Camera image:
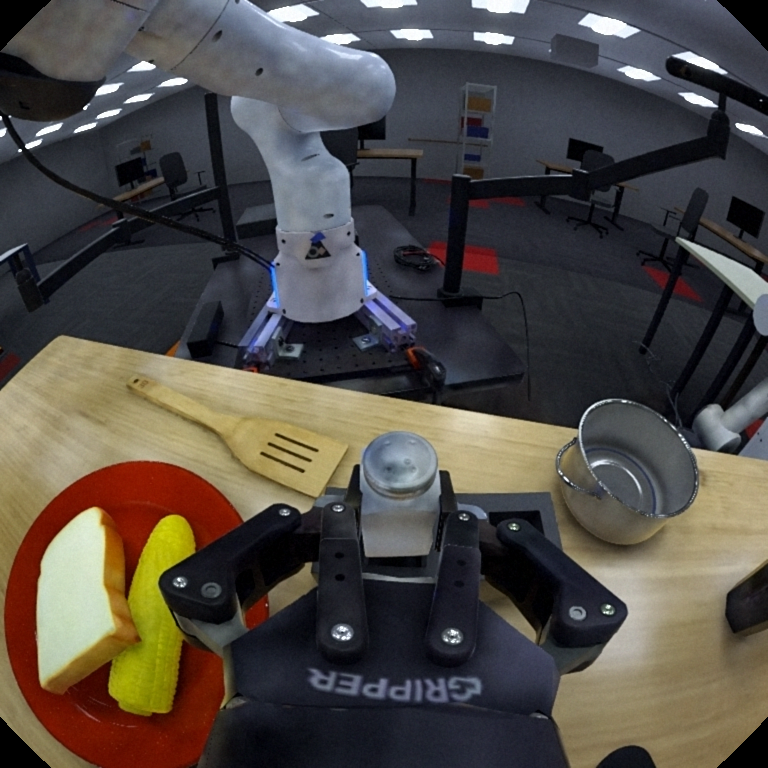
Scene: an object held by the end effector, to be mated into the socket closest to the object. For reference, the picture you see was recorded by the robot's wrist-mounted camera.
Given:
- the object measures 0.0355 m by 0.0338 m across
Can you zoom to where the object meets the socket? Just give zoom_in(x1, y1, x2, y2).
zoom_in(300, 420, 510, 630)
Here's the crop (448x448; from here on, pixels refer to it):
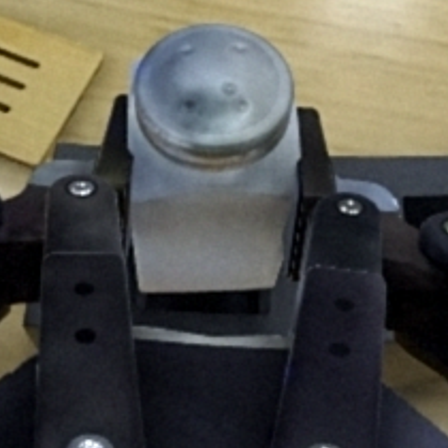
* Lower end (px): (204,229)
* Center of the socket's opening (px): (206,250)
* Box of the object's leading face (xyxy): [139, 169, 274, 293]
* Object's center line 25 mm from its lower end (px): (207,185)
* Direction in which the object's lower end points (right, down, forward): [0.00, 0.75, 0.66]
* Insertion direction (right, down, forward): [0.00, 0.75, 0.66]
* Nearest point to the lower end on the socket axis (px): (207,238)
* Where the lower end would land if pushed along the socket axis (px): (203,242)
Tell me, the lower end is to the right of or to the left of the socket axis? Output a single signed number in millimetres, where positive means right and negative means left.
-0.8
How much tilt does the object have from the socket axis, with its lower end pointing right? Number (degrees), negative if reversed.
0
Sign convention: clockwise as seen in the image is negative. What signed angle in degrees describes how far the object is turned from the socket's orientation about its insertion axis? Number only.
5
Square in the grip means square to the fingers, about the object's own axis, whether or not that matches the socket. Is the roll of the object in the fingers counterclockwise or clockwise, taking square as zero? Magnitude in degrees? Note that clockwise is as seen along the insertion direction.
6 degrees counterclockwise
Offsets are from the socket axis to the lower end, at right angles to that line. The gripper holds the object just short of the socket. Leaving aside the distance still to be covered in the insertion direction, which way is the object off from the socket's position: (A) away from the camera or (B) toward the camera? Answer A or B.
A
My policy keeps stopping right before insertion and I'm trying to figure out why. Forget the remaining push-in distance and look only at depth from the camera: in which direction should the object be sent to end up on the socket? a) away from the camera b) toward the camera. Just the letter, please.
b
